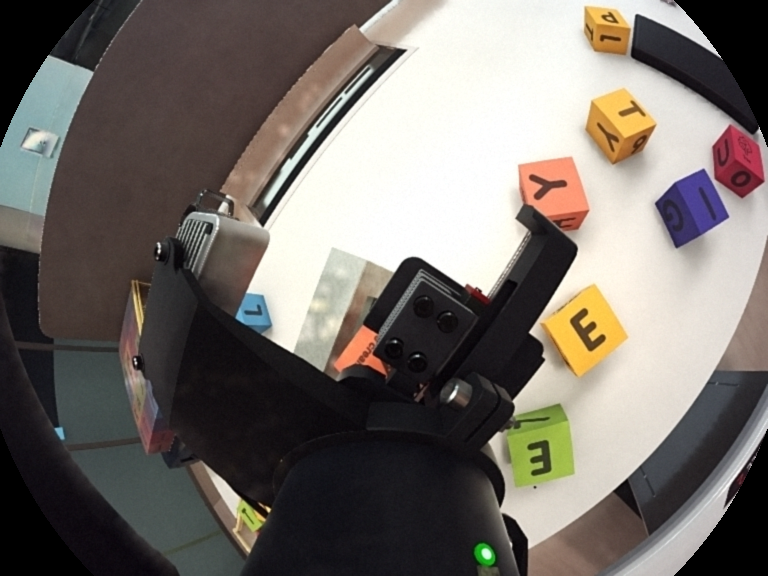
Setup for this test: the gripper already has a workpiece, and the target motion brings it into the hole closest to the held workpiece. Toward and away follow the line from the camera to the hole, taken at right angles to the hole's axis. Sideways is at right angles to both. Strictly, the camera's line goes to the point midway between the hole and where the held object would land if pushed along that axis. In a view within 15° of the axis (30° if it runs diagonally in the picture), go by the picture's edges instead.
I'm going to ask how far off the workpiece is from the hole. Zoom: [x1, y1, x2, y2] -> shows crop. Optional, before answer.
[260, 200, 460, 400]
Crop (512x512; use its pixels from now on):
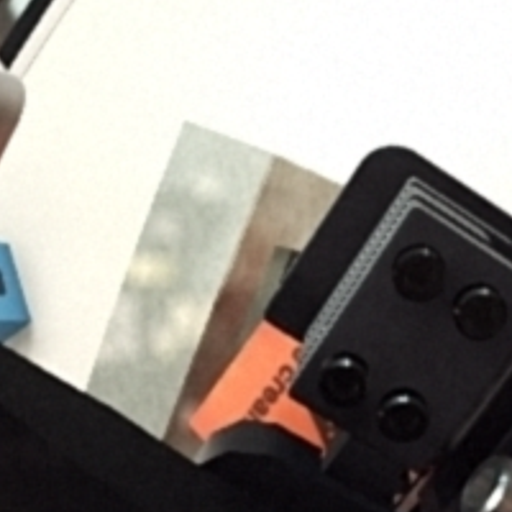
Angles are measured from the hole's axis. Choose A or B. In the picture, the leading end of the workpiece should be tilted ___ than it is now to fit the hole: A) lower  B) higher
A
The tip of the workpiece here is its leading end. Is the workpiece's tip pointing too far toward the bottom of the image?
No
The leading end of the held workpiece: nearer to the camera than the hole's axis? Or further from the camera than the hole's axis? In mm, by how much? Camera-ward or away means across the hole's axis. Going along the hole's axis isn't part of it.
21 mm nearer
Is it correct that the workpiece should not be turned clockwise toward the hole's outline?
Yes
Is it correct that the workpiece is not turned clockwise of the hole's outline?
No
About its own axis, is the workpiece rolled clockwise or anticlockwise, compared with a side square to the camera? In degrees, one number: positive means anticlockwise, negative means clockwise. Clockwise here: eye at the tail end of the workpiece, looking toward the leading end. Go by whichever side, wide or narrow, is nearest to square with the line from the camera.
15
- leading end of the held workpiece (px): [300, 351]
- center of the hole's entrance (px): [286, 335]
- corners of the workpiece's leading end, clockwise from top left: [312, 252], [394, 289], [291, 424], [187, 423]
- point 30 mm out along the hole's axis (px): [375, 381]
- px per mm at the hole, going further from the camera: 1.5
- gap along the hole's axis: 16 mm
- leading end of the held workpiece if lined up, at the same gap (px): [331, 358]
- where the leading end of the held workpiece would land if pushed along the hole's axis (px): [252, 325]
